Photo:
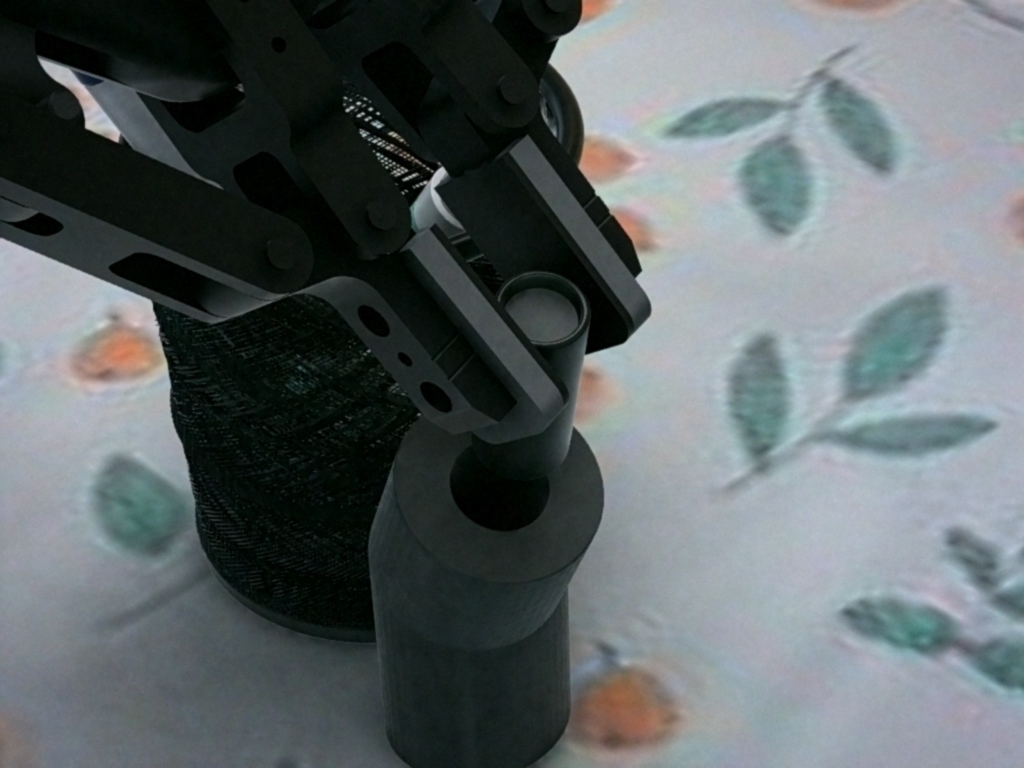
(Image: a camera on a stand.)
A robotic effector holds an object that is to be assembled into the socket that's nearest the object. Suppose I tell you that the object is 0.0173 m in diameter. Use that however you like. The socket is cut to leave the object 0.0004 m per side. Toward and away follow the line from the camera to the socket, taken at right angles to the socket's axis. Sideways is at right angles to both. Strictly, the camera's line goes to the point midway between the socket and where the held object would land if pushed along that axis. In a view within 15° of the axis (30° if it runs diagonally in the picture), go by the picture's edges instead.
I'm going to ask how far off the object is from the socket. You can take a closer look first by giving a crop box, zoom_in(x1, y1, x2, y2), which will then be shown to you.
zoom_in(370, 310, 720, 660)
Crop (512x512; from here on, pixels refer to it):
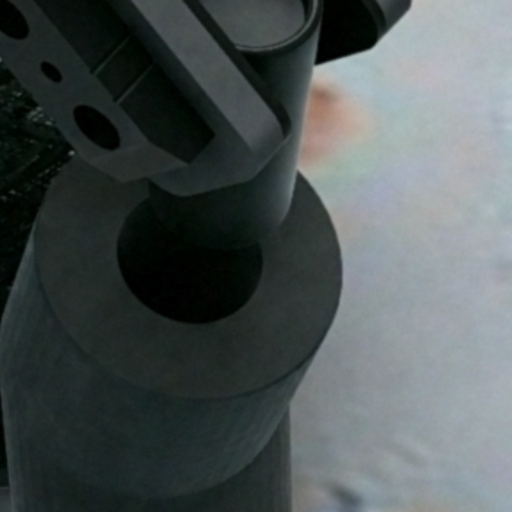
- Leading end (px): [219, 189]
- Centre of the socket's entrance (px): [190, 255]
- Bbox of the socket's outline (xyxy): [116, 188, 262, 323]
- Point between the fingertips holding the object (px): [254, 52]
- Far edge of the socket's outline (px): [216, 195]
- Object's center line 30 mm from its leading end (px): [243, 45]
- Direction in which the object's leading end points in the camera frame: [-0.09, 0.56, 0.82]
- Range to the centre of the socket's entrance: 42.3 cm
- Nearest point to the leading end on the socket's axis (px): [202, 225]
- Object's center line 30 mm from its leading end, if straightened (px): [271, 70]
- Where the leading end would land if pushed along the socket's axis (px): [206, 219]
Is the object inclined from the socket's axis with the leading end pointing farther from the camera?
No
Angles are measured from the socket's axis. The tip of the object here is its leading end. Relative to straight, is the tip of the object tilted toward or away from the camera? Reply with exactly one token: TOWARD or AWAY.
TOWARD
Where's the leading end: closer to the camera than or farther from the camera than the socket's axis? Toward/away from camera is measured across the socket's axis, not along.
Farther
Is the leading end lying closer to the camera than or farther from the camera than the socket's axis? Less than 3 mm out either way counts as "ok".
Farther
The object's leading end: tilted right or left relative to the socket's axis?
Right
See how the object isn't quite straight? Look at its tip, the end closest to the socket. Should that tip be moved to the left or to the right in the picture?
Left
